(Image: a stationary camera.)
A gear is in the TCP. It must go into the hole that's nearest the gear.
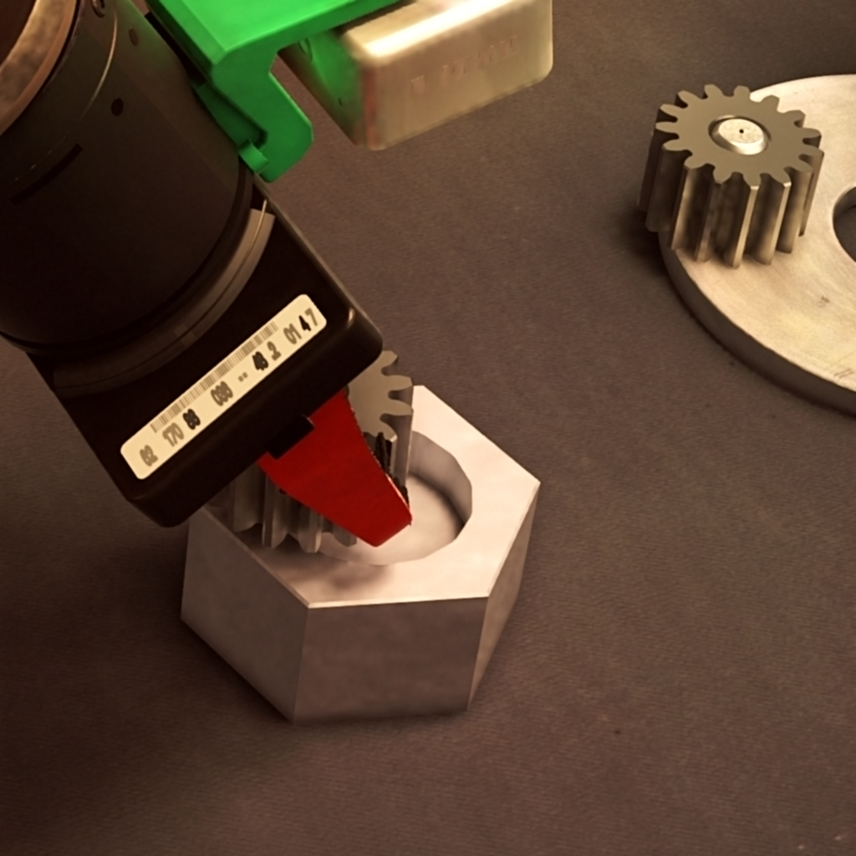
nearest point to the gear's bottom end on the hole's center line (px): [371, 472]
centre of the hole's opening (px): [368, 490]
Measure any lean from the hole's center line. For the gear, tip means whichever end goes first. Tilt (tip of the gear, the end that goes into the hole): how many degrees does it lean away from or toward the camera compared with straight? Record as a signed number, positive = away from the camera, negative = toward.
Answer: 2°
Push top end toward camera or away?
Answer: away
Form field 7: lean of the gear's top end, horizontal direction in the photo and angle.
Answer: Left, 2°
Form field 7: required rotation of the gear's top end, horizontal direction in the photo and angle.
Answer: Right, 2°
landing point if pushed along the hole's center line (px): [301, 496]
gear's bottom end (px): [303, 479]
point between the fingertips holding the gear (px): [310, 445]
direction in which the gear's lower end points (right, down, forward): [-0.08, 0.72, 0.69]
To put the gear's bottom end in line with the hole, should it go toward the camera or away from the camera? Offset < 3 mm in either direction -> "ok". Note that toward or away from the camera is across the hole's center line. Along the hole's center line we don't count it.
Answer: away
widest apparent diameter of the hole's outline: 211 px
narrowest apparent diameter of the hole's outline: 142 px
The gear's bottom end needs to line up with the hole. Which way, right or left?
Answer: right
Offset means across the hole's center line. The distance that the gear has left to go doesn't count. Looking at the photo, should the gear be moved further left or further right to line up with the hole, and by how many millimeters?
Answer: Further right, 13.7 mm
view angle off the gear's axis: 45°
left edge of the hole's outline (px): [263, 475]
